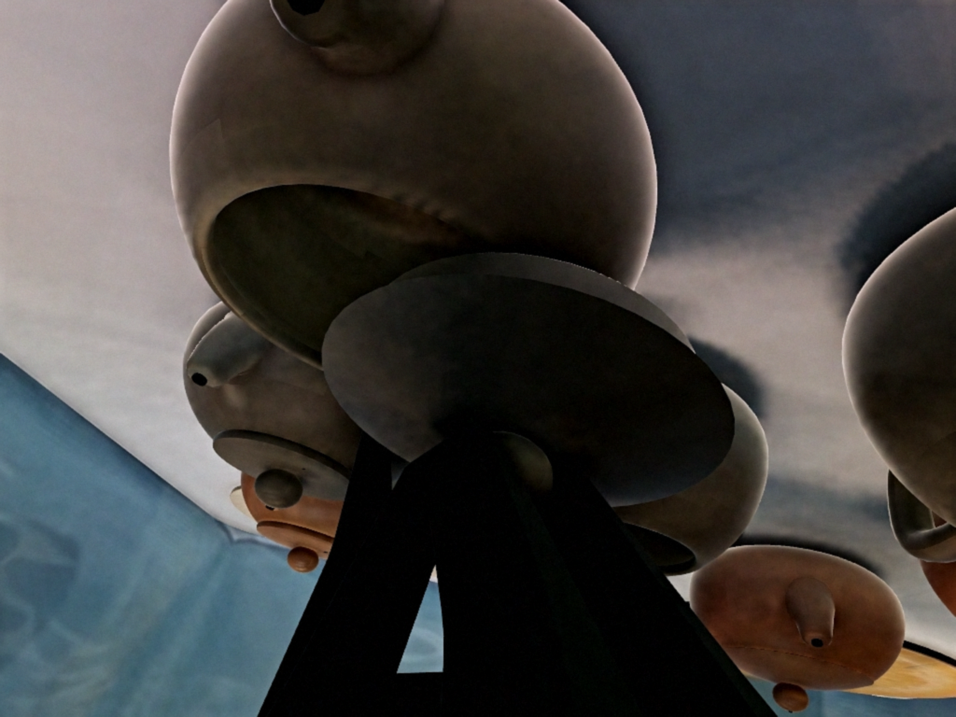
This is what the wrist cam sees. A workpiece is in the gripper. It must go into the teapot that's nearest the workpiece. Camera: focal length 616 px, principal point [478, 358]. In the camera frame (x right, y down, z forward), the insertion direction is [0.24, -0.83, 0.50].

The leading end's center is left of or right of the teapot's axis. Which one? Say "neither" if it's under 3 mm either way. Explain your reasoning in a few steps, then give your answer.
Leading end at [526, 371], teapot at [375, 312]
Gap along the axis ≈ 3.7 mm
Pushed straight in, it lands at [531, 351]
Its miss has a component of 159.8 px right
Scale that way ≈ 6.4 px/mm
Offset = 159.8 / 6.4 = 25.0 mm
So: Right

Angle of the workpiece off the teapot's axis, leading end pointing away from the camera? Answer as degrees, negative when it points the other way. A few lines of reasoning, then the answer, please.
If it were straight, the workpiece would be seen about 60° from end-on
It's seen about 56° from end-on
Its back end leans 60 - 56 = 4° toward the camera, so its leading end points away from the camera
So: 4

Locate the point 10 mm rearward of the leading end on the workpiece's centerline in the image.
[513, 428]

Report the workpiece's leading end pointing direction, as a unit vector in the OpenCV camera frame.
[0.23, -0.79, 0.57]

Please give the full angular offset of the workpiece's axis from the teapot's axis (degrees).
5°

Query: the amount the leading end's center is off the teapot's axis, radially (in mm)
25.2 mm
